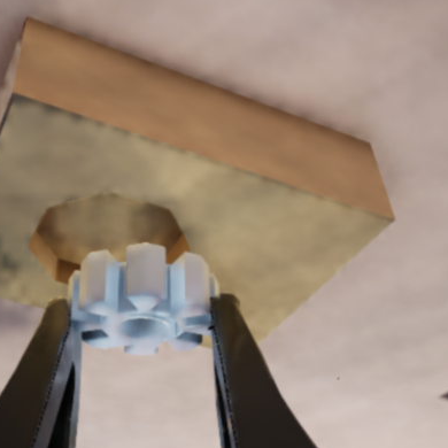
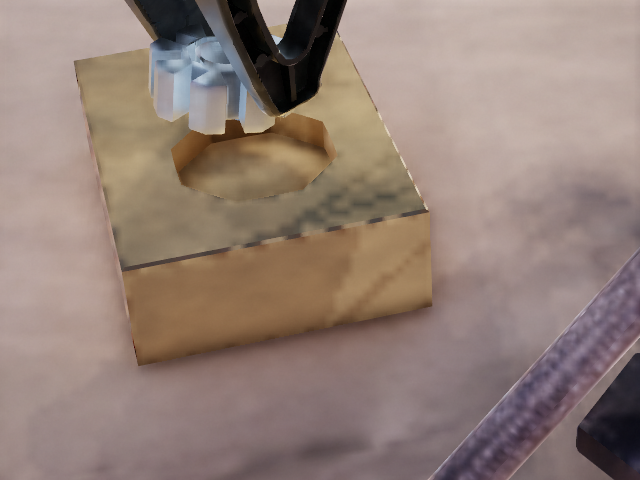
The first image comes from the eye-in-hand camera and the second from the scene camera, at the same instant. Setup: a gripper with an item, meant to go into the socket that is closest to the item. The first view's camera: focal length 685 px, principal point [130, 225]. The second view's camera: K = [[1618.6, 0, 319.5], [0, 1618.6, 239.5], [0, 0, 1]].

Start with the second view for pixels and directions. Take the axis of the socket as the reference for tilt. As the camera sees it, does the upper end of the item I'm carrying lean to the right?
Yes

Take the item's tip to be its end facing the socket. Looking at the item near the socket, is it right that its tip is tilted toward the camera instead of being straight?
Yes

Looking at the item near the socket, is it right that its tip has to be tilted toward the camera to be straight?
No

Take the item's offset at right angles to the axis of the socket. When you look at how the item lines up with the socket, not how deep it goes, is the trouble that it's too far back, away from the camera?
Yes

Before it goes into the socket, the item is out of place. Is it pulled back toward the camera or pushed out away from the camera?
Pushed out

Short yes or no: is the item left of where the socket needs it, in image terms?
Yes

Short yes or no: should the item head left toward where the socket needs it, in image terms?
No
